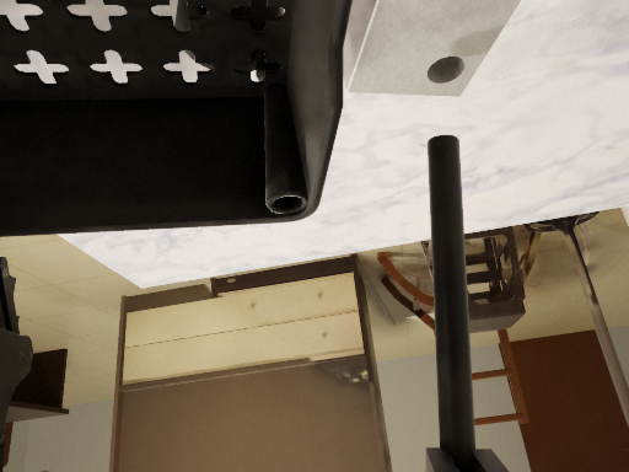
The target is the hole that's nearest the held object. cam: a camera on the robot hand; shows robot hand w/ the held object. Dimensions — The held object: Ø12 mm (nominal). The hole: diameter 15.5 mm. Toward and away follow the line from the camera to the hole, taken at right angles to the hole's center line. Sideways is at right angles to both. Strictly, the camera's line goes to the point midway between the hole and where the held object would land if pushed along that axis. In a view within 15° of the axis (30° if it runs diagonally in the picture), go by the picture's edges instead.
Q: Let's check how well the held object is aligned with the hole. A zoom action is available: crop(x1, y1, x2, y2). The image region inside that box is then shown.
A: crop(310, 0, 600, 290)
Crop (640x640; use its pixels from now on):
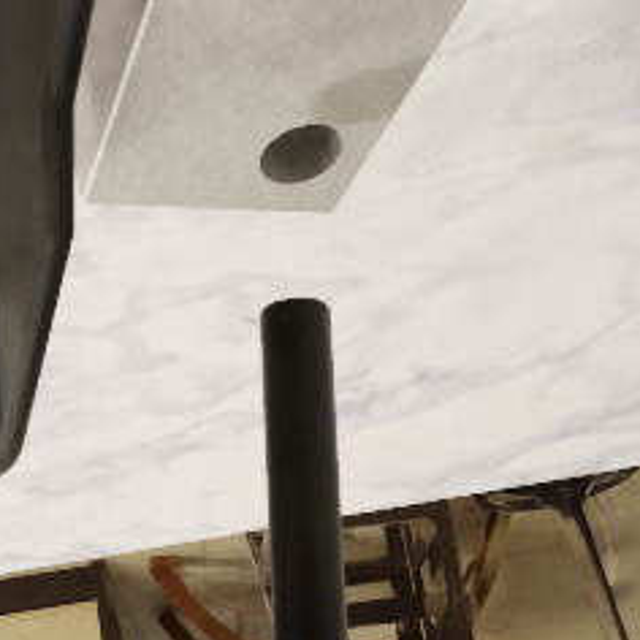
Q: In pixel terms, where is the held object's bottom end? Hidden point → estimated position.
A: (294, 309)
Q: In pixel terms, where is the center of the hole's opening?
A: (300, 155)
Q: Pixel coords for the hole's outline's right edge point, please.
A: (342, 140)
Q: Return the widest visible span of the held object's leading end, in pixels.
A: 71 px
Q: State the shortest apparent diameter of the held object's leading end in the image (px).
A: 24 px
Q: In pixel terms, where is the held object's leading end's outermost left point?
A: (259, 313)
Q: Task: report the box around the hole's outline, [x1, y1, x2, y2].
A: [259, 124, 342, 183]
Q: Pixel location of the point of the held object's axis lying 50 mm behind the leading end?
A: (307, 592)
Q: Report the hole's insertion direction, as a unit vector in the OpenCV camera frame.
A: [-0.10, -0.90, 0.42]
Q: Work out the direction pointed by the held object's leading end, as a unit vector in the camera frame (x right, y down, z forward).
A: [0.00, -0.98, 0.18]
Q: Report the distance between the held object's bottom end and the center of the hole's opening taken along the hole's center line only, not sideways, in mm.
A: 35.5 mm
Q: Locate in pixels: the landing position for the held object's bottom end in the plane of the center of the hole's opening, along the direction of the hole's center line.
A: (254, 155)
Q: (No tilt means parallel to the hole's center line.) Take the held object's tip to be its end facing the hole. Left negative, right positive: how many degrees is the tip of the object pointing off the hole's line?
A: 10.9°
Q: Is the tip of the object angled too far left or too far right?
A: Too far right
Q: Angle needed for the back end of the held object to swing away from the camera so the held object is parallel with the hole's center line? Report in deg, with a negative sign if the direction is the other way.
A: -11.7
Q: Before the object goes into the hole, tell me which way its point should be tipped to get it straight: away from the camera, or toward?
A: Away
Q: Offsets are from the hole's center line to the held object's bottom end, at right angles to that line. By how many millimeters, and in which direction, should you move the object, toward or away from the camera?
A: 4.3 mm away from the camera
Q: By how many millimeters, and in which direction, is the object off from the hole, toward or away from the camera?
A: 4.3 mm toward the camera
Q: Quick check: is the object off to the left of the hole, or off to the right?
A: It's off to the left.
